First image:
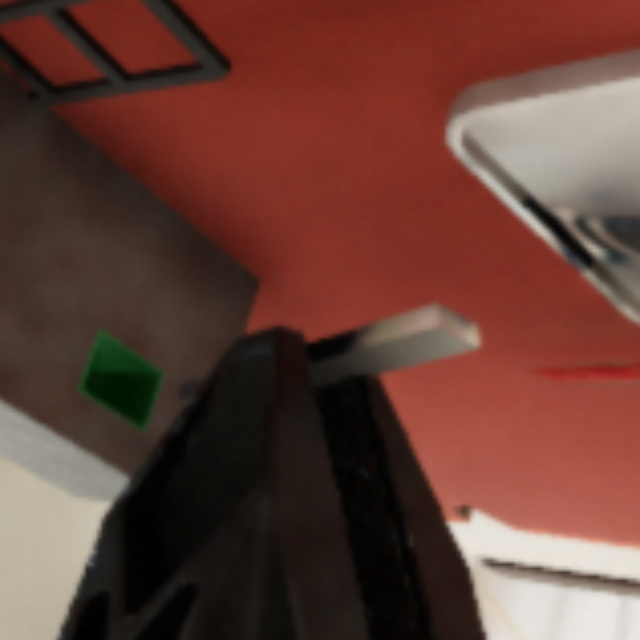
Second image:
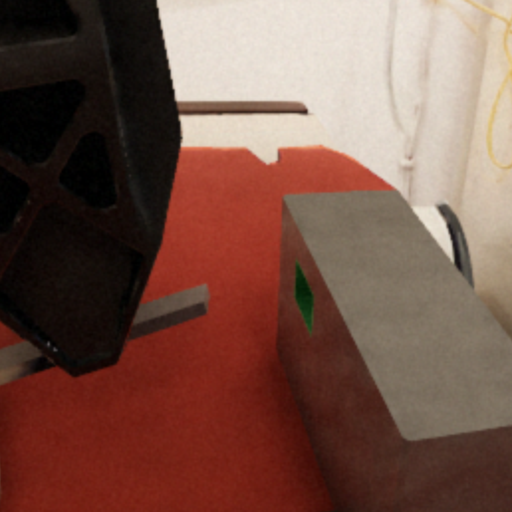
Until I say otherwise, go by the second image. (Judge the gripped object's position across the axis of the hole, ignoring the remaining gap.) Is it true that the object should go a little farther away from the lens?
Yes
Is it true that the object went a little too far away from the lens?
No
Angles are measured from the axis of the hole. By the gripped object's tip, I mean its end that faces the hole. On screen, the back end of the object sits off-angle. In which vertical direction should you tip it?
Up
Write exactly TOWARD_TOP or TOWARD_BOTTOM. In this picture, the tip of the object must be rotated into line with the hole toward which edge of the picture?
TOWARD_BOTTOM
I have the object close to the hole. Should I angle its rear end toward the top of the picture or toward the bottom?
Top
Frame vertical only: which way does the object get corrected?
Toward the bottom
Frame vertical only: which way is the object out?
Toward the top
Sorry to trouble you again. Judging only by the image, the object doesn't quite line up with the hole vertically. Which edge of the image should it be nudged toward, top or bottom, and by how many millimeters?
Bottom, 1 mm
